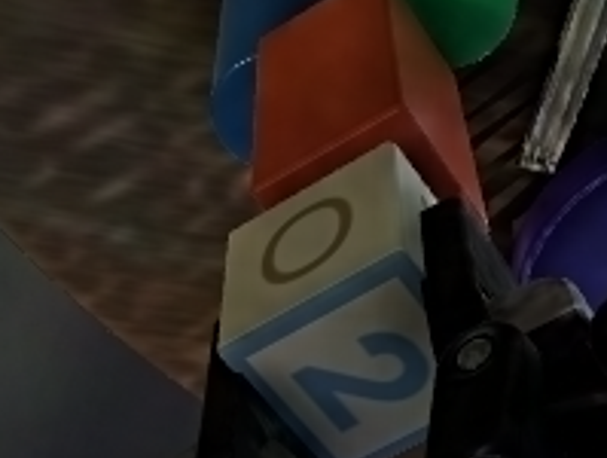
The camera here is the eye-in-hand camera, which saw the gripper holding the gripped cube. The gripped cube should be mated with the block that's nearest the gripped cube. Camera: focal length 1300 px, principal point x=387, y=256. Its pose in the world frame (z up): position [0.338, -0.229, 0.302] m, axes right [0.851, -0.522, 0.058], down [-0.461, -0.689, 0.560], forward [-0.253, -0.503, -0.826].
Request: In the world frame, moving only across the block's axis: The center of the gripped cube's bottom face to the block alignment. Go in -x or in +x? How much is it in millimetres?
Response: 1.9 mm +x
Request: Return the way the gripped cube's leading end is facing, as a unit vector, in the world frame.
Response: [0.01, 0.00, -1.00]
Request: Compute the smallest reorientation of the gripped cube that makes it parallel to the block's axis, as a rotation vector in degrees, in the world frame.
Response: [0, 1, 0]
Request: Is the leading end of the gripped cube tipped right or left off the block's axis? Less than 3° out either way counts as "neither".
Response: neither
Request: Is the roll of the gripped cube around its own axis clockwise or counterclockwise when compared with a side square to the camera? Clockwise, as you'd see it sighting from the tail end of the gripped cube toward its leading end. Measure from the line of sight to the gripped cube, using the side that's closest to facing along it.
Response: Counterclockwise
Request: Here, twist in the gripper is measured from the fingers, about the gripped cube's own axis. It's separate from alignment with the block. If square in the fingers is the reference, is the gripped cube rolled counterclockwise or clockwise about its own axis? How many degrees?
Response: 1° counterclockwise
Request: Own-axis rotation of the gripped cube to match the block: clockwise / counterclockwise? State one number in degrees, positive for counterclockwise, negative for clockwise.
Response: -1
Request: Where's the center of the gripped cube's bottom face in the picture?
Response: x=361, y=252
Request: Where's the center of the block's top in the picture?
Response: x=372, y=213
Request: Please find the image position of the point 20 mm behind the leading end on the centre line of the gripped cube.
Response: x=365, y=330
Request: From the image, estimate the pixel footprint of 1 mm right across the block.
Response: 6.1
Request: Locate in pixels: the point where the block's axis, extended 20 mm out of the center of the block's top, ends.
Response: x=378, y=283
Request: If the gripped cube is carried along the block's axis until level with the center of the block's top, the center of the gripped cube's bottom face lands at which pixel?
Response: x=358, y=214
